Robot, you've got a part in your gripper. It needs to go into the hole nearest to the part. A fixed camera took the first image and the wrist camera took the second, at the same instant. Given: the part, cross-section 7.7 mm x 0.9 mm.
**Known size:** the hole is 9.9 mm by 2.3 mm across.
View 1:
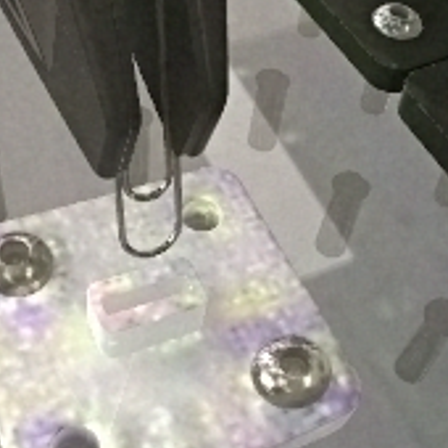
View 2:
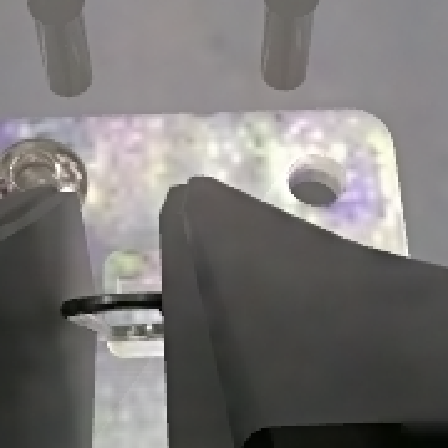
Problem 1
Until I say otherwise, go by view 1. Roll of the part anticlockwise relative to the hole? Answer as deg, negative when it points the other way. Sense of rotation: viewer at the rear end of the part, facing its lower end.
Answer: 1.7

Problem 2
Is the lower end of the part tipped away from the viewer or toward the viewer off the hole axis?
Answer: Toward

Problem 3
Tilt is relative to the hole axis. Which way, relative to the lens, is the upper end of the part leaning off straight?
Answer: Away from the lens

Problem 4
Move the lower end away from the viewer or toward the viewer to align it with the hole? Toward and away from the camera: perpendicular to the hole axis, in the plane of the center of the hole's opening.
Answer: Toward

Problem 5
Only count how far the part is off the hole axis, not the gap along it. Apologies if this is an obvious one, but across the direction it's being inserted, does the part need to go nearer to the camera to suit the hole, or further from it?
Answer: nearer

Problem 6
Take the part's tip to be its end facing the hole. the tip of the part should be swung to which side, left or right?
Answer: left

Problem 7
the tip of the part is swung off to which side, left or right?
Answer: right
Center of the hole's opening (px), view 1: (147, 294)
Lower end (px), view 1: (152, 256)
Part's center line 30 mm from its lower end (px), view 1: (135, 6)
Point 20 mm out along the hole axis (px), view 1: (153, 178)
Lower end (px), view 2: (152, 334)
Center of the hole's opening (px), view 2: (179, 287)
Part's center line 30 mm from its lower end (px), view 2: (117, 308)
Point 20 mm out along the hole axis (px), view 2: (173, 171)
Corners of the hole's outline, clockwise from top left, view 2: (118, 276), (240, 272), (241, 299), (118, 303)
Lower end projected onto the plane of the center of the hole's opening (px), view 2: (152, 338)
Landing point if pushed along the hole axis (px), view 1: (152, 259)
